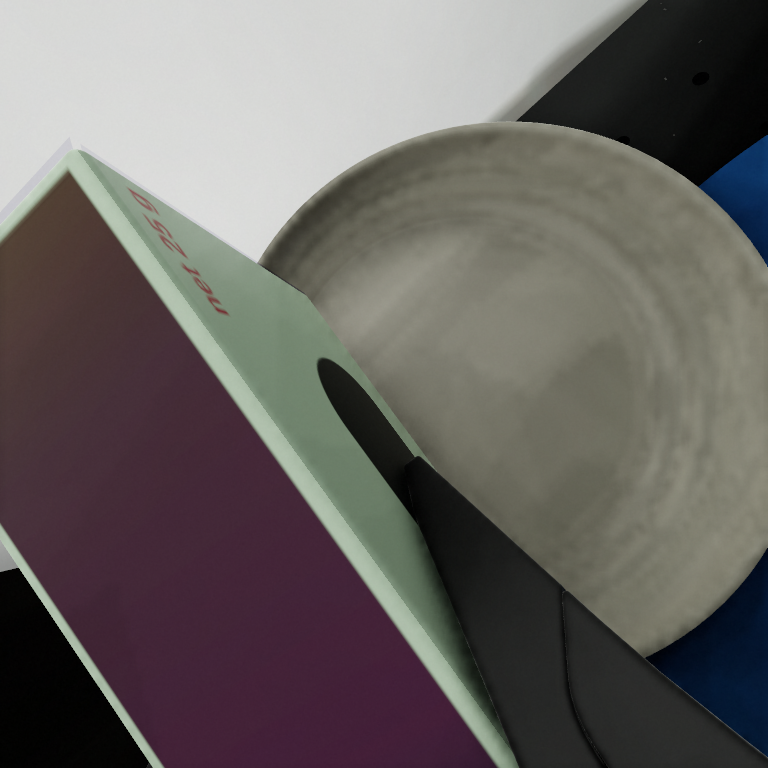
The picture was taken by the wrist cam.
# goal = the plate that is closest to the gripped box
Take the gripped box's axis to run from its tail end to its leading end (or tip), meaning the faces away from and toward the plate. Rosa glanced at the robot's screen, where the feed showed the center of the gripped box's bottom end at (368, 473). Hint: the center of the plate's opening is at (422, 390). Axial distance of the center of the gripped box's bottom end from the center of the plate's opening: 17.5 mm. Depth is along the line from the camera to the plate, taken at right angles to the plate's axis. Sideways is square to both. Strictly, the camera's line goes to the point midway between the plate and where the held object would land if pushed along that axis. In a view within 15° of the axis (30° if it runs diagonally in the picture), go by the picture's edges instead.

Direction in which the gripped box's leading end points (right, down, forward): [0.12, -0.05, 0.99]
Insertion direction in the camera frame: [0.32, 0.04, 0.95]
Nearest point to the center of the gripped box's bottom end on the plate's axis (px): (411, 389)
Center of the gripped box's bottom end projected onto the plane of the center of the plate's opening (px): (385, 461)

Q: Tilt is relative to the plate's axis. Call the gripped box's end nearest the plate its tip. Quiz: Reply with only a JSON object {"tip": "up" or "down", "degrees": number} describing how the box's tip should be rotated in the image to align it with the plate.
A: {"tip": "down", "degrees": 9}

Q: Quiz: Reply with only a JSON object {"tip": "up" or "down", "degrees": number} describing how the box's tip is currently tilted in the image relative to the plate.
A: {"tip": "up", "degrees": 9}

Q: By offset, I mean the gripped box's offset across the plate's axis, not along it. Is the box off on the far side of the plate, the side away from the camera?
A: Yes

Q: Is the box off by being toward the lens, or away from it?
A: Away from the lens, 24.0 mm.

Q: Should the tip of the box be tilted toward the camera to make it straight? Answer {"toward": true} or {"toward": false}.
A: {"toward": true}
